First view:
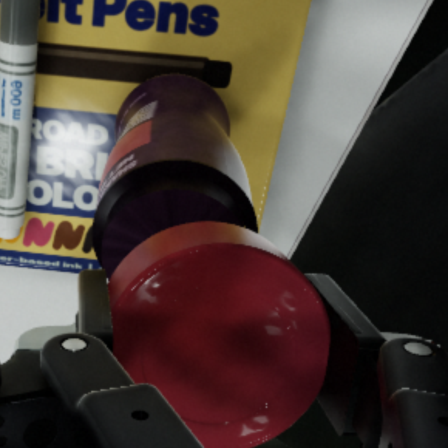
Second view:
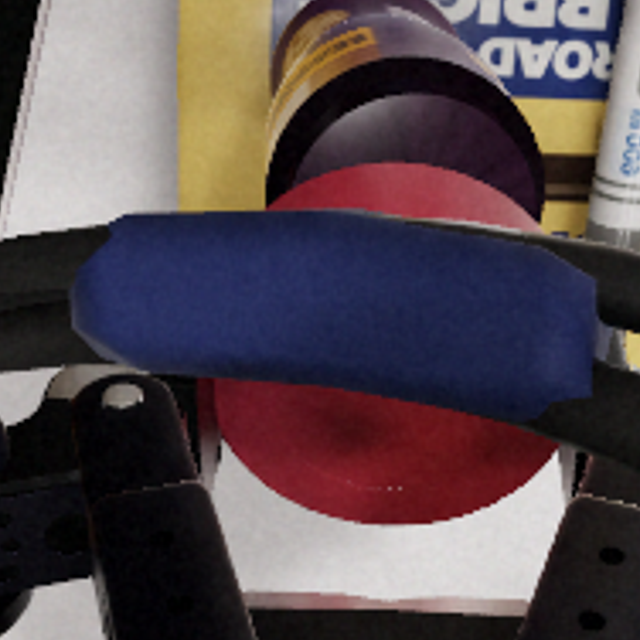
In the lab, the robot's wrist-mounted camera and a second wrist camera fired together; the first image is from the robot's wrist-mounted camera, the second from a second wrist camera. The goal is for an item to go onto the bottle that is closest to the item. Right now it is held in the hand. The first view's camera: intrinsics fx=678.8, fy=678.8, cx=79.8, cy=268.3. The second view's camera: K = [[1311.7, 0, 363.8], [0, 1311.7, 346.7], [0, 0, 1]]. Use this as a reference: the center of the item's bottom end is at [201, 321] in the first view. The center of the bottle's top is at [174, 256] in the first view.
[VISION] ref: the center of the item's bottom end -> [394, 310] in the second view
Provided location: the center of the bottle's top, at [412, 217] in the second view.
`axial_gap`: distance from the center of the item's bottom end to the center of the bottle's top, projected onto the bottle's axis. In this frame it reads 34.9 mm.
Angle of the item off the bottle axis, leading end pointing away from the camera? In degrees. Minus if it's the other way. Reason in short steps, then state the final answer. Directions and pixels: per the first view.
Leading end at [201, 321]
20 mm back along its center line: [216, 355]
If it were straight, that would be at [205, 375]
The difference has a component of 17.1 px nearer to the camera
At about 3.65 px/mm, that's 17.1 / 3.65 = 4.7 mm
Its rear end leans asin(4.7 / 20) = 14° that way, so its leading end points further from the camera
=> +14
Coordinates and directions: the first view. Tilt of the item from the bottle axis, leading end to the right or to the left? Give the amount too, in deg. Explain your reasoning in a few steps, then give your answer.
Leading end at [201, 321]
20 mm back along its center line: [216, 355]
If it were straight, that would be at [205, 375]
The difference has a component of 11.7 px to the right
At about 4.74 px/mm, that's 11.7 / 4.74 = 2.5 mm
Its rear end leans asin(2.5 / 20) = 7° that way, so its leading end points to the left
=> 7° left
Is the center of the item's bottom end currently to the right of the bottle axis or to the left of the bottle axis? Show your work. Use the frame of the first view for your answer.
Leading end at [201, 321], bottle at [174, 256]
Gap along the axis ≈ 34.9 mm
Pushed straight on, it lands at [196, 249]
Its miss has a component of 22.8 px to the right
Scale that way ≈ 3.54 px/mm
Offset = 22.8 / 3.54 = 6.4 mm
=> Right
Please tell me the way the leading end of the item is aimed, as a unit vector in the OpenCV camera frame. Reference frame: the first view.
[0.01, -0.29, 0.96]
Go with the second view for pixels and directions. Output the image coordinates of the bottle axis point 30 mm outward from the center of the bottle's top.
[433, 281]
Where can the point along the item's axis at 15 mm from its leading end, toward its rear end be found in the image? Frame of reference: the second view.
[392, 376]
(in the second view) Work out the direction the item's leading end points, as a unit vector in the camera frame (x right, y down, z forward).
[0.03, -0.62, 0.79]
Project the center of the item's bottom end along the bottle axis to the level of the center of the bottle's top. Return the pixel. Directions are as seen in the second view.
[376, 232]
